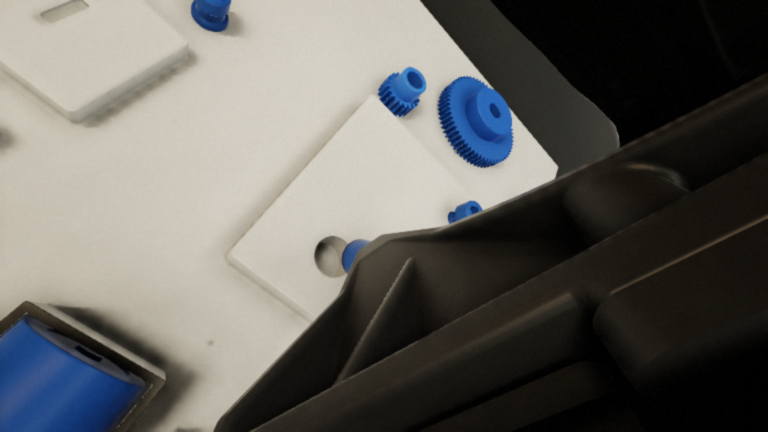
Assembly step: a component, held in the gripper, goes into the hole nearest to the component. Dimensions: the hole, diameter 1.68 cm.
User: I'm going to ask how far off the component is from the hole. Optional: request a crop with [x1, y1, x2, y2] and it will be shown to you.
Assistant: [280, 180, 420, 320]
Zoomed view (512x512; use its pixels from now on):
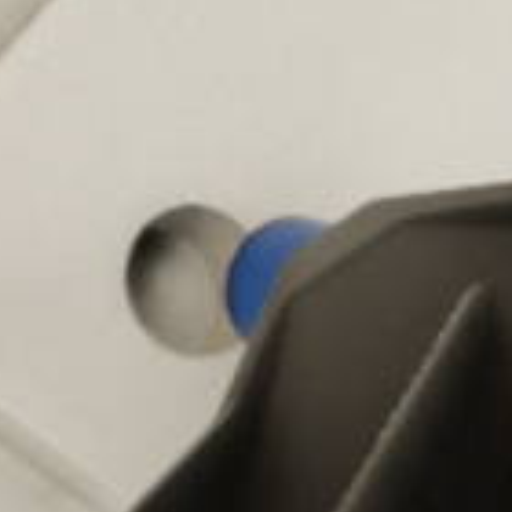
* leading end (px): x=290, y=286
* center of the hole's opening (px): x=198, y=279
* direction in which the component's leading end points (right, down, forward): [-0.47, -0.02, 0.88]
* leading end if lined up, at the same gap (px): x=210, y=275
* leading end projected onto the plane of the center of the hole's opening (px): x=276, y=290
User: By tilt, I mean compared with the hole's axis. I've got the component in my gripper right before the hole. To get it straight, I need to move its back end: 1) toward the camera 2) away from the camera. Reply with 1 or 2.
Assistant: 2
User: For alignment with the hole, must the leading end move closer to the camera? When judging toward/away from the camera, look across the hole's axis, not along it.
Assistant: yes
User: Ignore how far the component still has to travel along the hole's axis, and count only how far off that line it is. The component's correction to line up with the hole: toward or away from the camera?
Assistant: Toward
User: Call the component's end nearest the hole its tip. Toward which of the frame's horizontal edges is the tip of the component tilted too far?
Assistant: Toward the top edge
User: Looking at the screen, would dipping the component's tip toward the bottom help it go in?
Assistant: Yes
